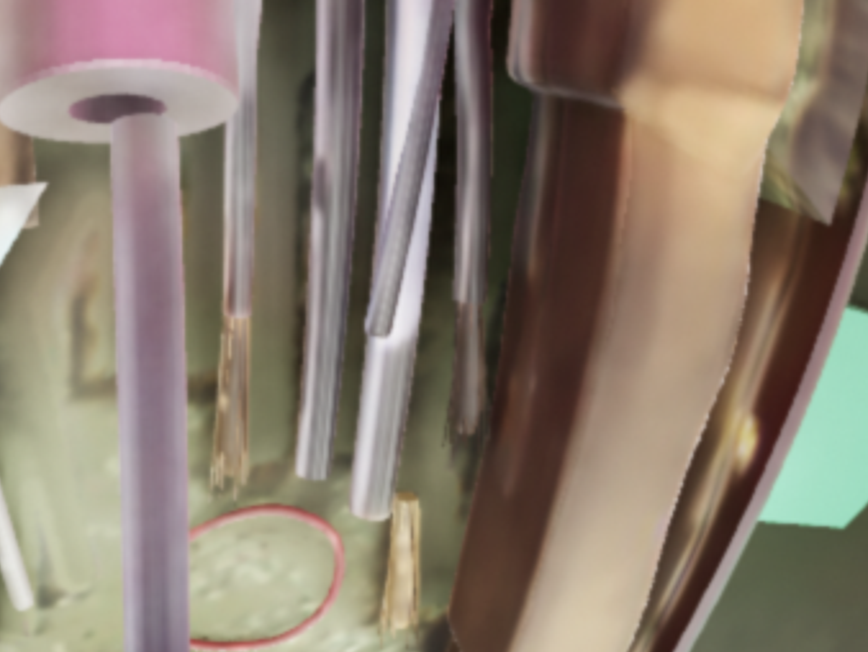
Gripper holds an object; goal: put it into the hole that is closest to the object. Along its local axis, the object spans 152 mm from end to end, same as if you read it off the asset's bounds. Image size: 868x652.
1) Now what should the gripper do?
Shift the object 0.19 cm left and 0.17 cm away from the camera. Then slide it straight in.
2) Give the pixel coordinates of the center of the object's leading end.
(143, 124)
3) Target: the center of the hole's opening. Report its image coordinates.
(117, 109)
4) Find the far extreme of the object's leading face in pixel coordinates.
(143, 134)
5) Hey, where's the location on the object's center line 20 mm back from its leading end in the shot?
(153, 385)
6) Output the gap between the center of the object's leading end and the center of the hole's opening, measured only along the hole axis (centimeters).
0.19
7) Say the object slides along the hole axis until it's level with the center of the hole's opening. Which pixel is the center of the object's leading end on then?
(142, 101)
